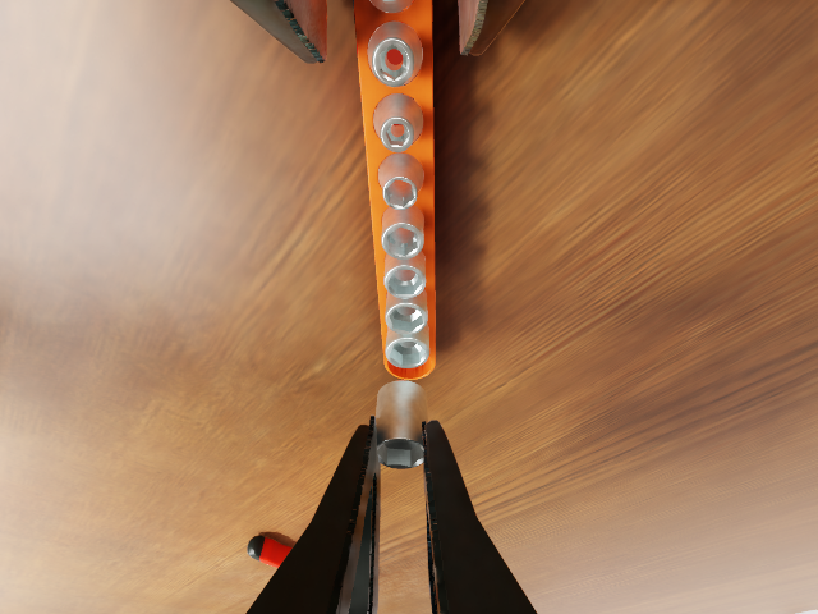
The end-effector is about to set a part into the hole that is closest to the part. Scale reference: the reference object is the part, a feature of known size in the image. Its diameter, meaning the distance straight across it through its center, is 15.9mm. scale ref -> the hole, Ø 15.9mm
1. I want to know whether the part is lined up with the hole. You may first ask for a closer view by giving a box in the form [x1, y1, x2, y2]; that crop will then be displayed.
[320, 290, 520, 490]
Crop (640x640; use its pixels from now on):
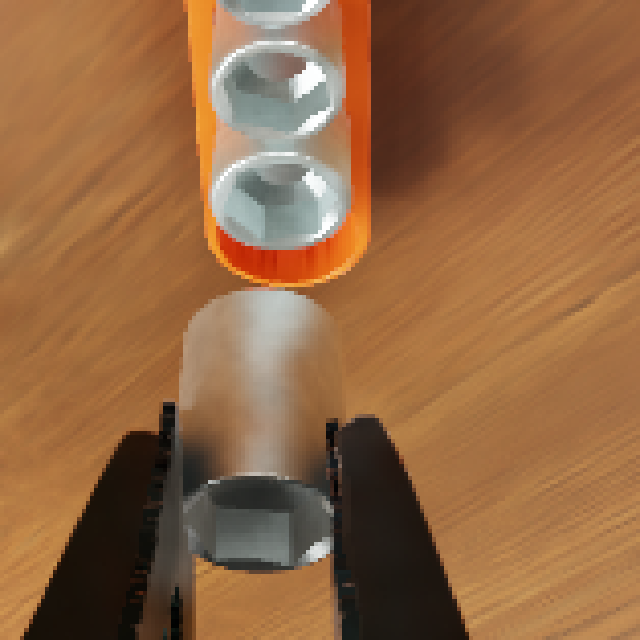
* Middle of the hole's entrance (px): (288, 236)
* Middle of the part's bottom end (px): (264, 339)
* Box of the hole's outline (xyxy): [218, 186, 358, 282]
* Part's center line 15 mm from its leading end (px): (259, 471)
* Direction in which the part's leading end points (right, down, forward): [0.01, -0.61, 0.79]
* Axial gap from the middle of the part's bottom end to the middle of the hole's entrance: 18.0 mm
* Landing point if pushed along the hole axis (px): (267, 207)
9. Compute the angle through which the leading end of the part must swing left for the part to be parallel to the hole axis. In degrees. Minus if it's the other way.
0
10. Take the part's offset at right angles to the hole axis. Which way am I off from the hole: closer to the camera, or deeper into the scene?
Closer to the camera.
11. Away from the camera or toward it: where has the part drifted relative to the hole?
Toward it
